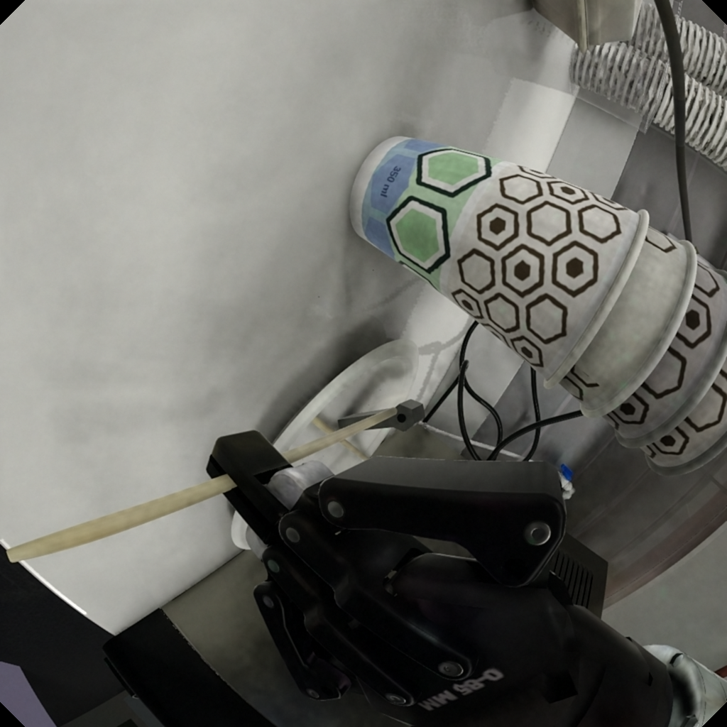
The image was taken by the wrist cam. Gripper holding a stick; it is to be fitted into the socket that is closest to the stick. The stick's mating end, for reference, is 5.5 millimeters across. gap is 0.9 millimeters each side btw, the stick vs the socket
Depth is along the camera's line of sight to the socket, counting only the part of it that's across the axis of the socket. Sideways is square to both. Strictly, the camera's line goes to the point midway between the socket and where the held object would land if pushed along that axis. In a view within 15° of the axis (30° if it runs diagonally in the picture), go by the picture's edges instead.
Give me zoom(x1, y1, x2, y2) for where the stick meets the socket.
zoom(350, 370, 450, 470)
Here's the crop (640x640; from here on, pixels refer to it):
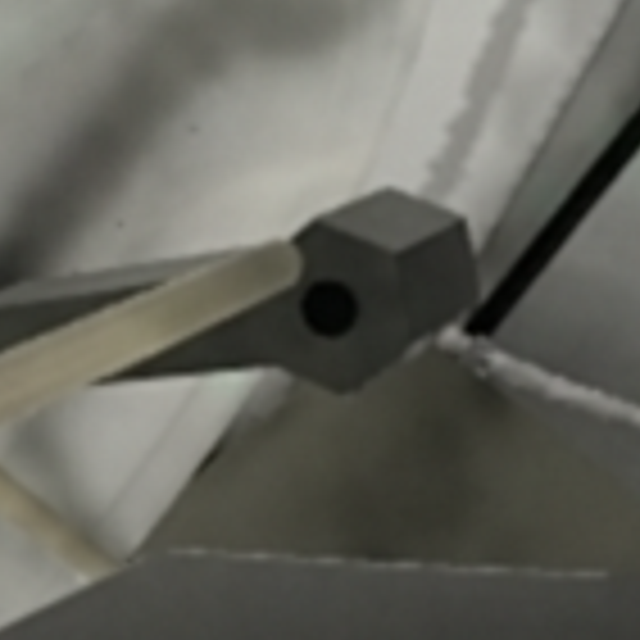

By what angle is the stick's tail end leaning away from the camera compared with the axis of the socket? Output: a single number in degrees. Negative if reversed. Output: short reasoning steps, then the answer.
Leading end at (279, 262)
50 mm back along its center line: (63, 360)
If it were straight, that would be at (65, 355)
The difference has a component of 3.5 px away from the camera
At about 9.83 px/mm, that's 3.5 / 9.83 = 0.4 mm
Its tail end leans asin(0.4 / 50) = 0° that way
So: 0

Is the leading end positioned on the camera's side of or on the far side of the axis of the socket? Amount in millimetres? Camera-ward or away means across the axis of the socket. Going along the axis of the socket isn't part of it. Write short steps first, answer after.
Leading end at (279, 262), socket at (329, 308)
Gap along the axis ≈ 28.1 mm
Pushed straight in, it lands at (367, 223)
Its miss has a component of 72.1 px towards the camera
Scale that way ≈ 7.67 px/mm
Offset = 72.1 / 7.67 = 9.4 mm
So: 9.4 mm to the camera's side
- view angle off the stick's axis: 25°
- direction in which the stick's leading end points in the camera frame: [0.46, -0.05, 0.89]
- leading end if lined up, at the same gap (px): (238, 356)
